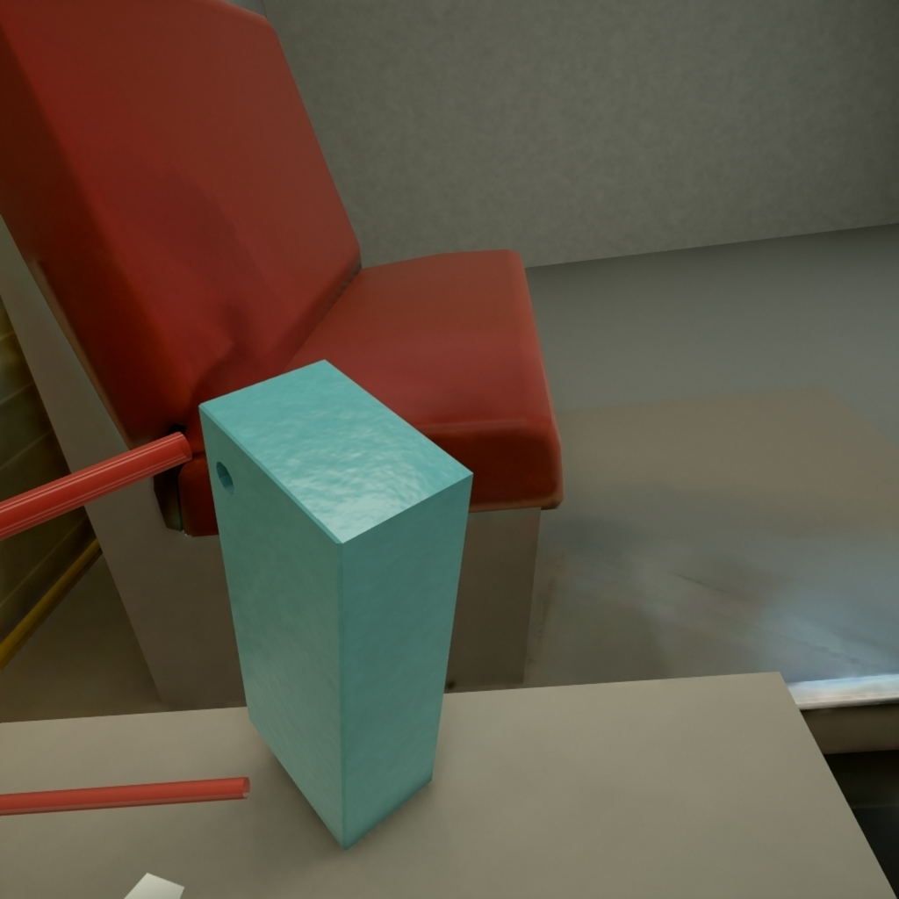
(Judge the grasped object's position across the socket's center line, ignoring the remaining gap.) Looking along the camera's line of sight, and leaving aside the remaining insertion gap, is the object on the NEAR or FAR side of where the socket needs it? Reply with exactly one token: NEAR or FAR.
NEAR
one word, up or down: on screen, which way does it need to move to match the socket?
down
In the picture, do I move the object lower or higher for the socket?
Move it lower in the picture.
